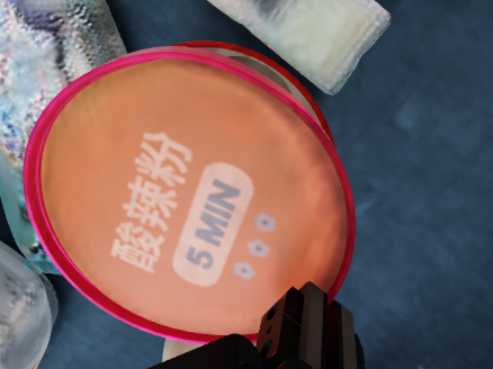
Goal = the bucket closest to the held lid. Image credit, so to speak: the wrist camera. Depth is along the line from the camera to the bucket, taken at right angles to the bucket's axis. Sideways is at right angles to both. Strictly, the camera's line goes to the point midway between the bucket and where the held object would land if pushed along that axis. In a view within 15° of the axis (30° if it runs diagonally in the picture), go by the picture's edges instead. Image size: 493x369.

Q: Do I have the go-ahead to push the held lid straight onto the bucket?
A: No. Tilt the held lid's back end 9.7 deg to the near side, pivoting on its leading end. Shift the held lid 1 mm right and 5 mm to the near side. Then push it straight on.

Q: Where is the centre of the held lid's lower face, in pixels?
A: (189, 199)

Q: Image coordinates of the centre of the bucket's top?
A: (207, 171)

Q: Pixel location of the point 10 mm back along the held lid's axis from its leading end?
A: (181, 213)

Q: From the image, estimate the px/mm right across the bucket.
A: 2.3

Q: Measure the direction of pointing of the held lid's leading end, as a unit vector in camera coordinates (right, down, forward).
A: [0.23, -0.30, 0.93]

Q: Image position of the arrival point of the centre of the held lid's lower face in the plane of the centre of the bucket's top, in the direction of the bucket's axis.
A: (200, 179)

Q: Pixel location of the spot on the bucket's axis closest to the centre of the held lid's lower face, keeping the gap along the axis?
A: (196, 190)
